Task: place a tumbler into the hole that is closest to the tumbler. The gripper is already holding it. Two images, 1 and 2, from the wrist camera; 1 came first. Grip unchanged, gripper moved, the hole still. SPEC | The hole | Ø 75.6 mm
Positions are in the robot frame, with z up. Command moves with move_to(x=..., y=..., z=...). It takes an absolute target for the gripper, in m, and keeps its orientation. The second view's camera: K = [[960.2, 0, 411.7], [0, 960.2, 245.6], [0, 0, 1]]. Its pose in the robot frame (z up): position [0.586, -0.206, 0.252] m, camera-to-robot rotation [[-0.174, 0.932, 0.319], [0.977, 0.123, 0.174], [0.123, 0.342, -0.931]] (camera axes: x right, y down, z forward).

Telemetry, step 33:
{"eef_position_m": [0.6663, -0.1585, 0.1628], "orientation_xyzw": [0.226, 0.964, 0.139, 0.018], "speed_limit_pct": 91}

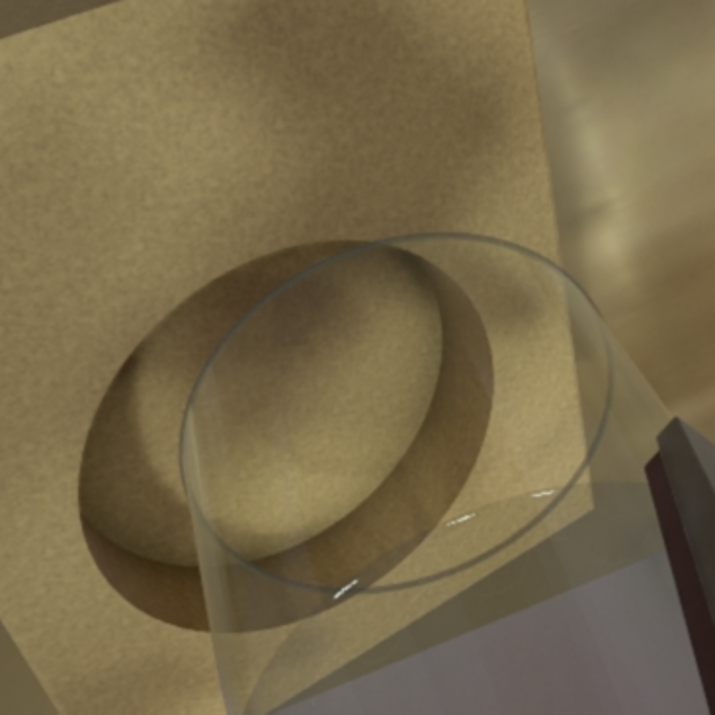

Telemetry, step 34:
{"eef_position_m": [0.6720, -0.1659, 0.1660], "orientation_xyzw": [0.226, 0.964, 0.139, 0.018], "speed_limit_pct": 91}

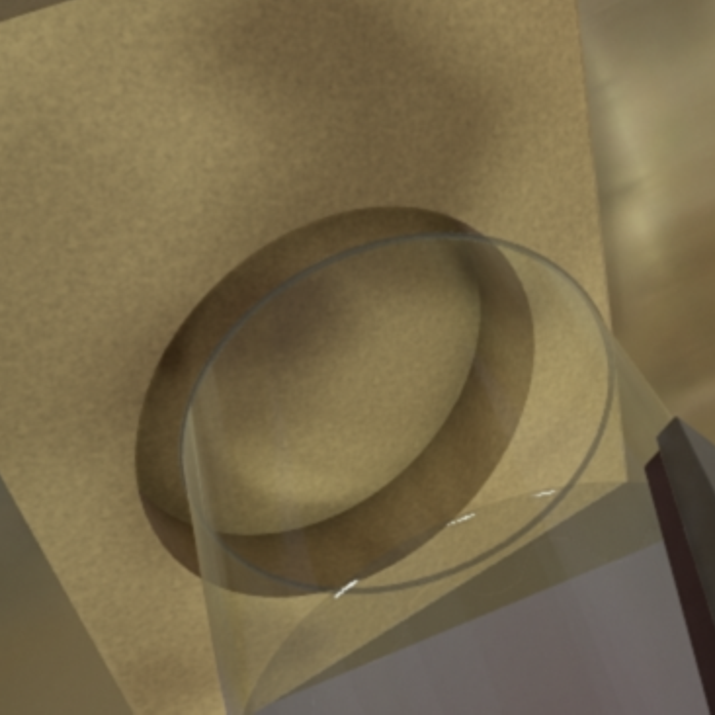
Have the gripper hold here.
move_to(x=0.6720, y=-0.1659, z=0.1660)
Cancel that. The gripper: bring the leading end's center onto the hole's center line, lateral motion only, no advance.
move_to(x=0.6744, y=-0.1698, z=0.1676)
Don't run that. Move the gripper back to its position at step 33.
move_to(x=0.6663, y=-0.1585, z=0.1628)
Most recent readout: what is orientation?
[0.226, 0.964, 0.139, 0.018]
